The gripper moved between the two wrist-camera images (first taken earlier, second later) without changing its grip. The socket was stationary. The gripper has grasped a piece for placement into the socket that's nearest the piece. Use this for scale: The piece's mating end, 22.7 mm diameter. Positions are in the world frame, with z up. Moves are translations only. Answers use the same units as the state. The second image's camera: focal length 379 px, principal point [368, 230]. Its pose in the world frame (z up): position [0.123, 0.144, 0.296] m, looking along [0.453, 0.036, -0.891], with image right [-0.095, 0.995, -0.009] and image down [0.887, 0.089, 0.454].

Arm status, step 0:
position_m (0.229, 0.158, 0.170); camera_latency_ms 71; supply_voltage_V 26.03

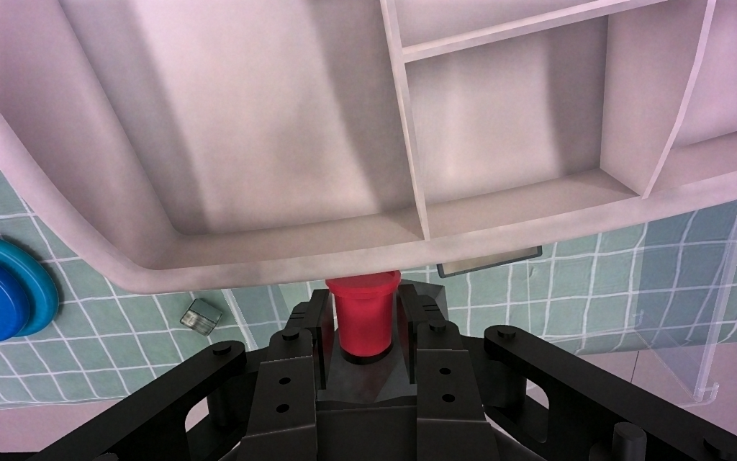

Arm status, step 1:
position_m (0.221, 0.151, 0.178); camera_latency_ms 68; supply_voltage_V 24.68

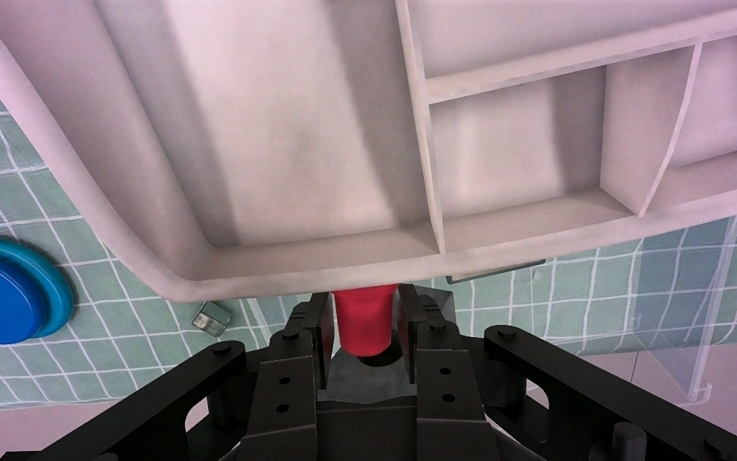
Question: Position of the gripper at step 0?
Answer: (0.229, 0.158, 0.170)
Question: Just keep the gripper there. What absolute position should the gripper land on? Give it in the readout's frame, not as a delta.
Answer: (0.221, 0.151, 0.178)
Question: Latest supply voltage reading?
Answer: 24.68 V
